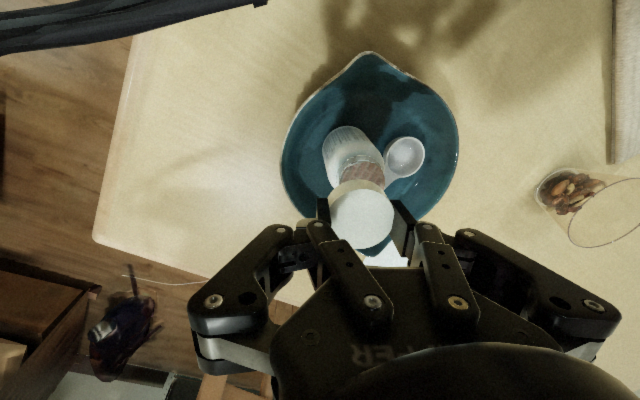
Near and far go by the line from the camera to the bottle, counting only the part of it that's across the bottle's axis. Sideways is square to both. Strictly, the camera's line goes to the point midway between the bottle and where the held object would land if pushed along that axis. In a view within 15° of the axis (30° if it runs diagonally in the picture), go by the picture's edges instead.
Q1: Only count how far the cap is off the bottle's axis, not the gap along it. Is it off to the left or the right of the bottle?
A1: left
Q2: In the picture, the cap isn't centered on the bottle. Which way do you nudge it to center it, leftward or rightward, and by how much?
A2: Rightward, 11.6 mm
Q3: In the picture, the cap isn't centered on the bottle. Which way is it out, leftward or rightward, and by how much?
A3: Leftward, 11.6 mm
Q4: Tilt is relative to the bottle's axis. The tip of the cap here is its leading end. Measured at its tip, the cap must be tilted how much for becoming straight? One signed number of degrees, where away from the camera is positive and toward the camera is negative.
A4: -6°
